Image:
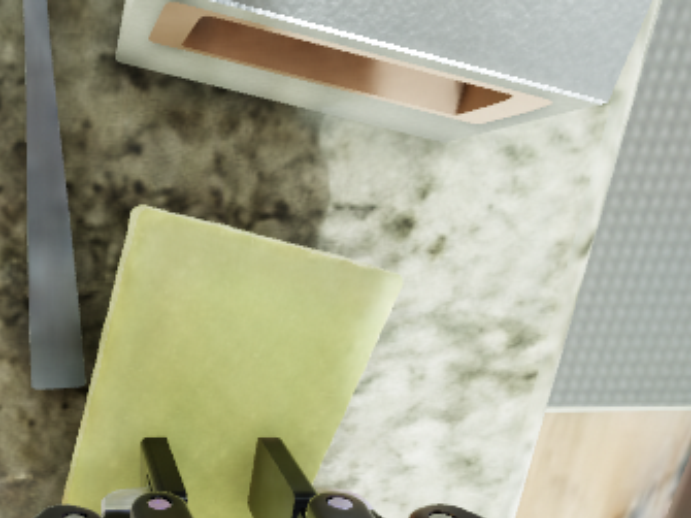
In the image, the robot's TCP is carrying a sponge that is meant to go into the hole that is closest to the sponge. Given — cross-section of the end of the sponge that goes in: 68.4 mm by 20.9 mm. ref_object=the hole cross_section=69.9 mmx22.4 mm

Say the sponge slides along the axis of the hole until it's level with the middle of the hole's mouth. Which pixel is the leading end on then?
(314, 72)

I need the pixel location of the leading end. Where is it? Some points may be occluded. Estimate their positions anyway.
(268, 237)

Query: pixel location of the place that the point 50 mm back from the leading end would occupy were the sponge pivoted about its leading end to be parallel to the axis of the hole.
(215, 427)

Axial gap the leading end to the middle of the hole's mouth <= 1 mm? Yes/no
No

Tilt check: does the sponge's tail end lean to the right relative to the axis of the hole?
No

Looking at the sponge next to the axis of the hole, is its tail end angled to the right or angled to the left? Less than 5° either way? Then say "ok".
ok

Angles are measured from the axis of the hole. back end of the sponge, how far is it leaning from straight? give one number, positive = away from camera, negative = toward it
+5°

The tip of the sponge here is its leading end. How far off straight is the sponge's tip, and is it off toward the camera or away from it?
5°, toward the camera

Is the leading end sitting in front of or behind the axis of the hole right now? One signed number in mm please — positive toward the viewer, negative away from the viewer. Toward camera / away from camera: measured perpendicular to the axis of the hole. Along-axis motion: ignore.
-4.6

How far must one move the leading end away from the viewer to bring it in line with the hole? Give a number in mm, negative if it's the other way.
-4.6

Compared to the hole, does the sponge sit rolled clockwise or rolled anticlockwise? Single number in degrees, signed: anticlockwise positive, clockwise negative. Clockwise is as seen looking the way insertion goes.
1
